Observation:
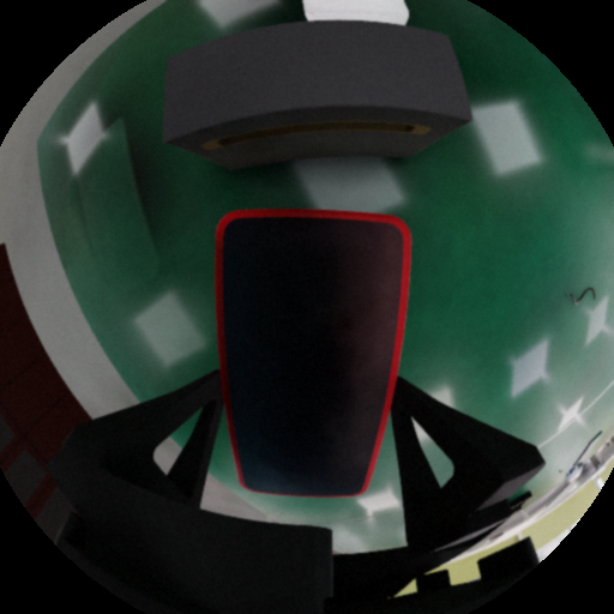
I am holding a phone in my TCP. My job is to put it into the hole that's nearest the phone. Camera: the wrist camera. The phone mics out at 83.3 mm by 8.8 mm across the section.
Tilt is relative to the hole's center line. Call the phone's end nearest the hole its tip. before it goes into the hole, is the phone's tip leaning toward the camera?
no

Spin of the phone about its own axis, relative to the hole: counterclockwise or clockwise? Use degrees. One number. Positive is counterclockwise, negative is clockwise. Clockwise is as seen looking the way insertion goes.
-2

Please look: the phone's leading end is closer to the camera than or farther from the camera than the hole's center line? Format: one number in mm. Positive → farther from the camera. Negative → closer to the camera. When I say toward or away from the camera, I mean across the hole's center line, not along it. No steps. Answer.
1.6

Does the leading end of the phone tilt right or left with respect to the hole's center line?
Right

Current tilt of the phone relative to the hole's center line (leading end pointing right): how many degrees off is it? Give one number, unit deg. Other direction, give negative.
6
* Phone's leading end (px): [314, 210]
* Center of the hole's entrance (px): [315, 127]
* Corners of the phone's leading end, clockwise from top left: [226, 209], [402, 215], [396, 218], [232, 213]
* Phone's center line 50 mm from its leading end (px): [310, 328]
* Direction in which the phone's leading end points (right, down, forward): [0.03, -0.98, -0.18]
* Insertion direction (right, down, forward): [-0.08, -0.93, -0.36]
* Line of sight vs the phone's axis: 77 deg

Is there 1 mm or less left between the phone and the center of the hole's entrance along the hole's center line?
No
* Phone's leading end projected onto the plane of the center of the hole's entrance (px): [307, 129]
